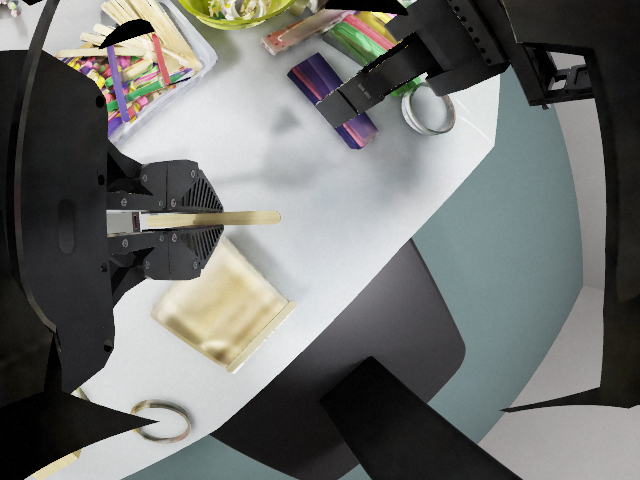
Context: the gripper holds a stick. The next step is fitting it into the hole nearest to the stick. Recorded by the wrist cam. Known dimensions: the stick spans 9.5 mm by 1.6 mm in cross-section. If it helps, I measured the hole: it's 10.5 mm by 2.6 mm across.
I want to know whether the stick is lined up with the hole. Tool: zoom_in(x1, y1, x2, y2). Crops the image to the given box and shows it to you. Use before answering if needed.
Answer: zoom_in(100, 160, 200, 260)
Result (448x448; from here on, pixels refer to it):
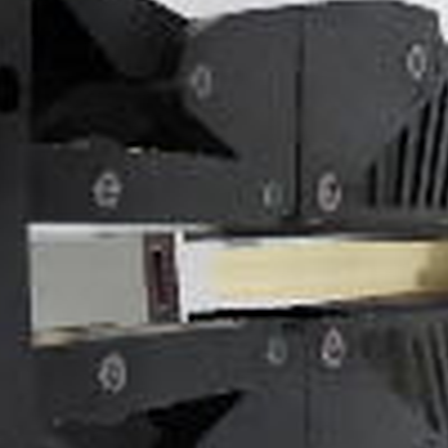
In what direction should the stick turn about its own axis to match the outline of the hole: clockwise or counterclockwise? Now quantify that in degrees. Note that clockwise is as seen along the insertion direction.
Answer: Unclear from this view: probably between 26° clockwise and 5° counterclockwise. A closer look or another angle would help.
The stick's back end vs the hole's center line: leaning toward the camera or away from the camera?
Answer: away
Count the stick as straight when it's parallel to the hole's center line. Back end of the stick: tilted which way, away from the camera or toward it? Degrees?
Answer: Away from the camera, 5°
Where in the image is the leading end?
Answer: [211, 275]
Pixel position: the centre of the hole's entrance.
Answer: [159, 278]
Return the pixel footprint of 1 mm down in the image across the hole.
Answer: 5.5
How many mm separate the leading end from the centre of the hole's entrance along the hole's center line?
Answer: 13.9 mm
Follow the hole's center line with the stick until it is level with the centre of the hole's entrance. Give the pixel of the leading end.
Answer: [159, 278]
